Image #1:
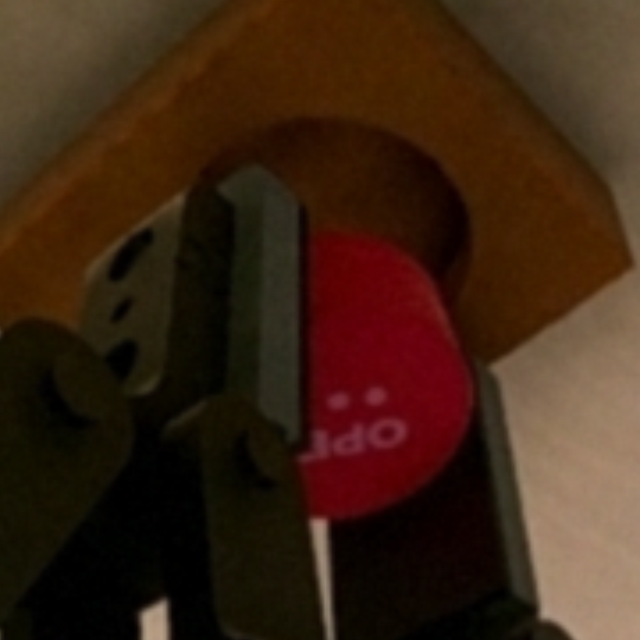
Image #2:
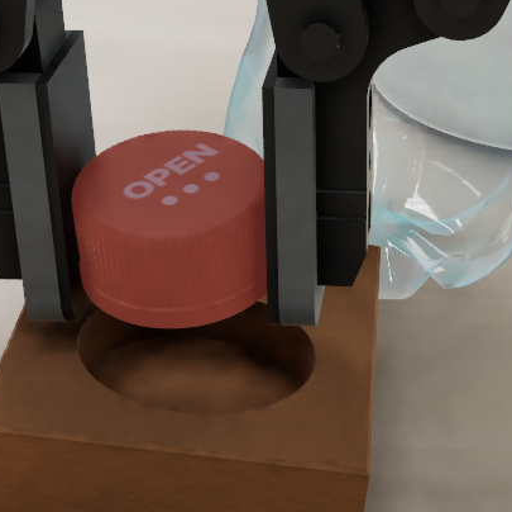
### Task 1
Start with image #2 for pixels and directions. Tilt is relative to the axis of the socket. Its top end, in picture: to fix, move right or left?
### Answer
right

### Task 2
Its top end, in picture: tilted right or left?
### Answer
left

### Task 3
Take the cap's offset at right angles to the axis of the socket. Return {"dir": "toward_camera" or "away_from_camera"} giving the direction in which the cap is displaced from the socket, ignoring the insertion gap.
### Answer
{"dir": "away_from_camera"}

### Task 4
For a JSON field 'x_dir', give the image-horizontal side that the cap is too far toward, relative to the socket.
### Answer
left

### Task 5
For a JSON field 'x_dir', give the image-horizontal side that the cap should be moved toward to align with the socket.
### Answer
right

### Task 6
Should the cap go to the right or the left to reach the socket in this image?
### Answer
The right

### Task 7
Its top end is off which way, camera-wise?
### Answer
Toward the camera.
